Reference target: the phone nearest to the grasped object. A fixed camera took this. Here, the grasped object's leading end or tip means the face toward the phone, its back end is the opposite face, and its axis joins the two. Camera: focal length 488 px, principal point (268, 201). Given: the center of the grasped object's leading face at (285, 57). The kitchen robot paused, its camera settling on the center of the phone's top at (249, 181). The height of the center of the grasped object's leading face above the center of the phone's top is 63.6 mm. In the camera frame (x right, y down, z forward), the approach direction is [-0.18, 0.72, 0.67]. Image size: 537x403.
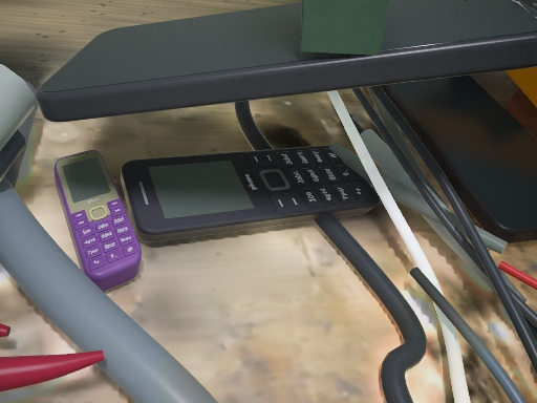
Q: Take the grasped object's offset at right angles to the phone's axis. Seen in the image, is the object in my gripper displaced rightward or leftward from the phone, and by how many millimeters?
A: Rightward, 3.8 mm
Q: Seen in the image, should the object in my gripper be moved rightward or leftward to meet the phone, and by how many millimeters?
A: Leftward, 3.8 mm
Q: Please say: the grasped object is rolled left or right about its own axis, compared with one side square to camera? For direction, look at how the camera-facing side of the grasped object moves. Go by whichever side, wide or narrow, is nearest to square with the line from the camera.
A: Left
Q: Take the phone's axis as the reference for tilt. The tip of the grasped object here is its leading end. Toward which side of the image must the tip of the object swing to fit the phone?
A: Left
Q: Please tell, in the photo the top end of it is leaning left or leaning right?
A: left
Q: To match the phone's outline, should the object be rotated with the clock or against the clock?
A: against
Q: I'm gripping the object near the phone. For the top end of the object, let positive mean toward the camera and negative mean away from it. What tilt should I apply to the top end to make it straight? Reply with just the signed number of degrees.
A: 7
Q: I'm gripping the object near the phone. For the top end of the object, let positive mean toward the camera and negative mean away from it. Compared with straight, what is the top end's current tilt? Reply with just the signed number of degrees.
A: -7
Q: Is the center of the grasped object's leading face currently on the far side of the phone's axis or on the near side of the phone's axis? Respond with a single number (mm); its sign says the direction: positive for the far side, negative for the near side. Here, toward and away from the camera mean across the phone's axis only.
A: -0.3
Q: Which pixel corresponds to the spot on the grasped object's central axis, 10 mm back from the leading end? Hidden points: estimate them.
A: (281, 29)
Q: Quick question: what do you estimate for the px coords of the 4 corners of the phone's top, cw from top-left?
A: (123, 158), (332, 143), (371, 202), (138, 231)
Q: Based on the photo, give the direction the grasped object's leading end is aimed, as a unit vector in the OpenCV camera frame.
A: [0.14, 0.81, 0.57]
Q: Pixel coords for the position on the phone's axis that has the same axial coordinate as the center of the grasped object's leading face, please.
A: (275, 54)
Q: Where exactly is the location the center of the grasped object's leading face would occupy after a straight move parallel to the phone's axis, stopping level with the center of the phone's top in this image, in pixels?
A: (257, 183)
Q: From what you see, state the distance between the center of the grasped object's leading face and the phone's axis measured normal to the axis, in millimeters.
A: 3.9 mm
